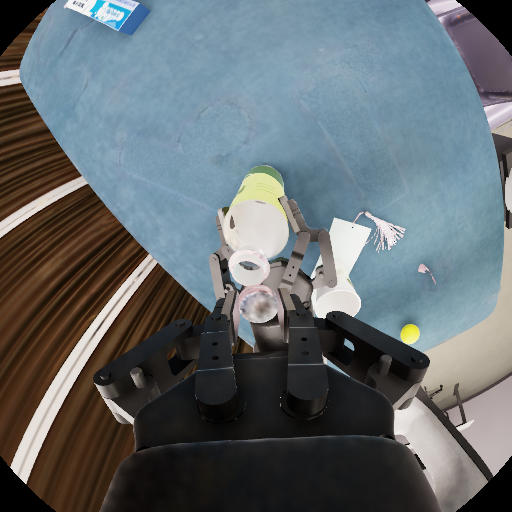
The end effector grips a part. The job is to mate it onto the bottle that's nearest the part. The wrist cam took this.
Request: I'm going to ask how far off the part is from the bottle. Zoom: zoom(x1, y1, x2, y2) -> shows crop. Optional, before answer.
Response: zoom(210, 260, 320, 370)
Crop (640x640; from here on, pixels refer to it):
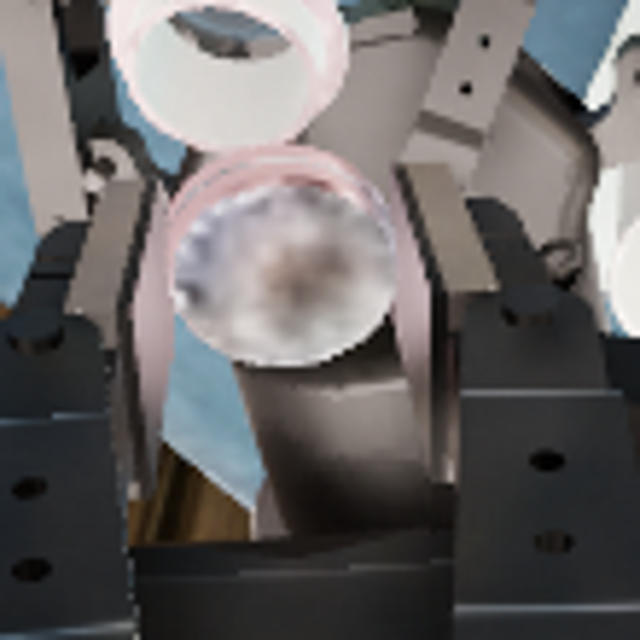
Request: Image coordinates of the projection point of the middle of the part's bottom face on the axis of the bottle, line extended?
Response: x=204, y=136
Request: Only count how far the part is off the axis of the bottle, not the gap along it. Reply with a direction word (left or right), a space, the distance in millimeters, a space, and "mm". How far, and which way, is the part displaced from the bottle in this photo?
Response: right 11.7 mm
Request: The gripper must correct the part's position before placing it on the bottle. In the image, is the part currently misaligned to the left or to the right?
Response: To the right
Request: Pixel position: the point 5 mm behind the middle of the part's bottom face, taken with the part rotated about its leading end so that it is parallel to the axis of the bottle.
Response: x=272, y=270
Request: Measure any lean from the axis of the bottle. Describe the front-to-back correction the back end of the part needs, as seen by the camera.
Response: Leaning away from the camera
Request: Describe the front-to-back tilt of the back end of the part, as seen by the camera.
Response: Leaning toward the camera
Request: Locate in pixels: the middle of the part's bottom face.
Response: x=278, y=241
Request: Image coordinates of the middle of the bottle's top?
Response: x=220, y=79
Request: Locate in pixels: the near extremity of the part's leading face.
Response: x=300, y=143
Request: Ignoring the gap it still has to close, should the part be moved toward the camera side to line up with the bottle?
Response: Yes
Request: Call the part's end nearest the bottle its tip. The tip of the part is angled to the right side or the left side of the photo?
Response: It is angled to the left side.
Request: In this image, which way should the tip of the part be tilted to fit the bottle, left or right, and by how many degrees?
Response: Right, 7 degrees
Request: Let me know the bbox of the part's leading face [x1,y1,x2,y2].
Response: [164, 143, 392, 331]
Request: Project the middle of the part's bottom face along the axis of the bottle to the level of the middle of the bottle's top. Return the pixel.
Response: x=290, y=183
